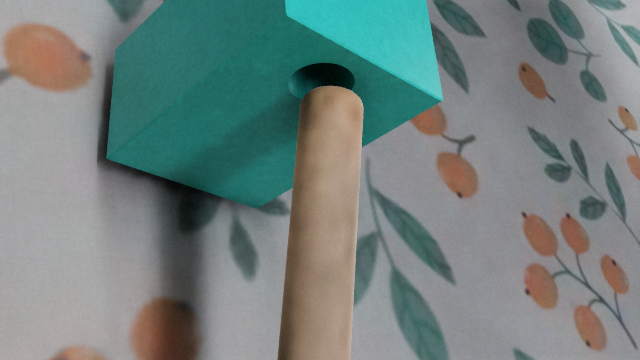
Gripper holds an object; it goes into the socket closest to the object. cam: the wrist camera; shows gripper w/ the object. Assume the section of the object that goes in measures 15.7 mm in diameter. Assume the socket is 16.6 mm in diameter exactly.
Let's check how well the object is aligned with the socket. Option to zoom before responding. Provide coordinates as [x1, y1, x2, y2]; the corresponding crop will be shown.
[170, 50, 470, 350]
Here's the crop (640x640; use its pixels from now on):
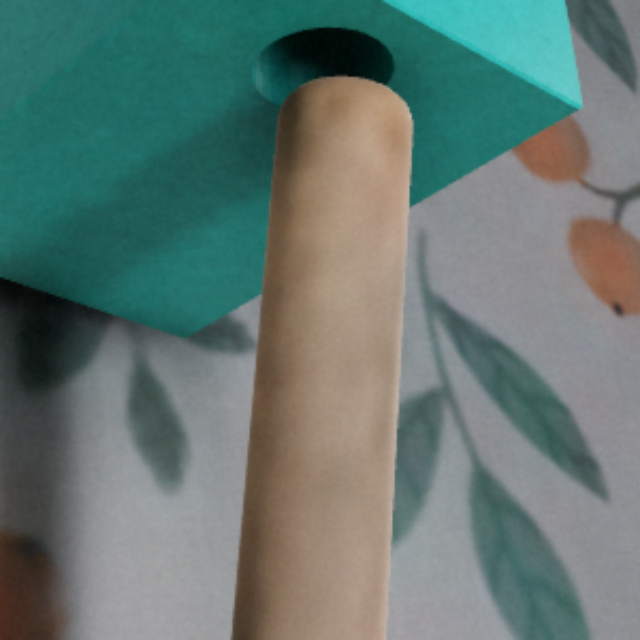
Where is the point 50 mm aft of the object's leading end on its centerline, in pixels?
(318, 507)
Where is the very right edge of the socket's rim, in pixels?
(394, 65)
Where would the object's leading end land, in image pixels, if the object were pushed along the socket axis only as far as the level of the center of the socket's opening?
(346, 81)
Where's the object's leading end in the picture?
(347, 90)
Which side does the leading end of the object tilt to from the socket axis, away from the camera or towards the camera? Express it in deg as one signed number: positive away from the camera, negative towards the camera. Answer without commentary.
-6
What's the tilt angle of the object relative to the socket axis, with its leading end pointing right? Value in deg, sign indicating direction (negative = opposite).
+8
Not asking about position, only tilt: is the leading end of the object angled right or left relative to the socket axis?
right
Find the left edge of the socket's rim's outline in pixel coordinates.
(252, 77)
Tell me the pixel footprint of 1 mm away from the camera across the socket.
5.1
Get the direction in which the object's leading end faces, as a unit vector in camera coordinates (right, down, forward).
[0.07, -0.92, 0.38]
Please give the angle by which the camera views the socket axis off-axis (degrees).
54°
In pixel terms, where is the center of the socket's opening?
(323, 71)
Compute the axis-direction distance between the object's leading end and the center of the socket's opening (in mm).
1.3 mm
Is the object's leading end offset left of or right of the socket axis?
right
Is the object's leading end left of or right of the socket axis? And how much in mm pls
right, 2.7 mm
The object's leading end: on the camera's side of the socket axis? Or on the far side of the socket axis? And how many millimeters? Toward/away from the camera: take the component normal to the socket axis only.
far side, 2.5 mm
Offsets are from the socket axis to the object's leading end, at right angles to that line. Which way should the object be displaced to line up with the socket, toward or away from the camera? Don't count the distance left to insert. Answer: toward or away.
toward
